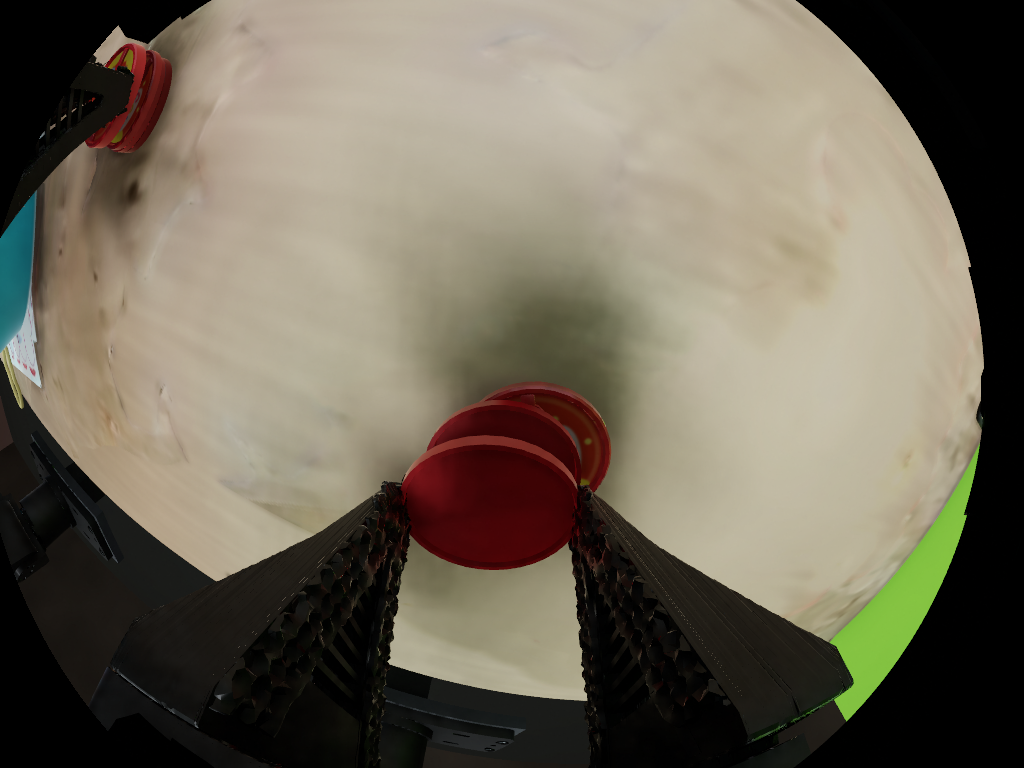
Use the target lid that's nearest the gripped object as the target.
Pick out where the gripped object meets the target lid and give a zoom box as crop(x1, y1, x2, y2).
crop(340, 310, 690, 660)
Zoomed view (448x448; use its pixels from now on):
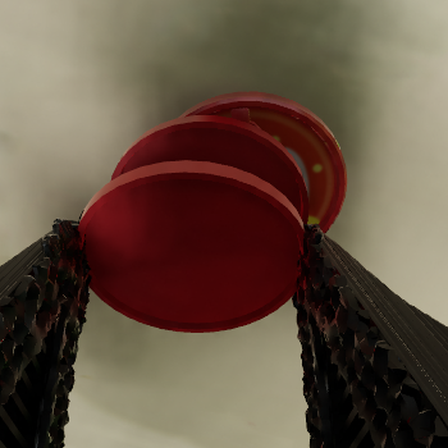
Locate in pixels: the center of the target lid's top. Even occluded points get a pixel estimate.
(207, 214)
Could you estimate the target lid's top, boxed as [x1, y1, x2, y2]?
[107, 122, 308, 287]
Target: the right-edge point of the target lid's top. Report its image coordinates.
(307, 227)
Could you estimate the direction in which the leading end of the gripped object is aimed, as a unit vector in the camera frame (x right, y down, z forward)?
[-0.01, -0.45, 0.90]
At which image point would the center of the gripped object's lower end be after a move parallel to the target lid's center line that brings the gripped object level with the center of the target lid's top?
(198, 212)
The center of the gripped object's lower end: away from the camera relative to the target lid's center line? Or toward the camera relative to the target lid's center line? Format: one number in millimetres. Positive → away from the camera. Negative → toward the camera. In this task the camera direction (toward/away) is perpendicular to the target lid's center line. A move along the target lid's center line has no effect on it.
0
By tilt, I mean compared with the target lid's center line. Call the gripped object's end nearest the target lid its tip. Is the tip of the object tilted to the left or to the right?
The tip is tilted to the left.
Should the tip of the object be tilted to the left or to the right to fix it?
The tip should be tilted to the right.
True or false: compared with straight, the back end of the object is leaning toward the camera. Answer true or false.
false
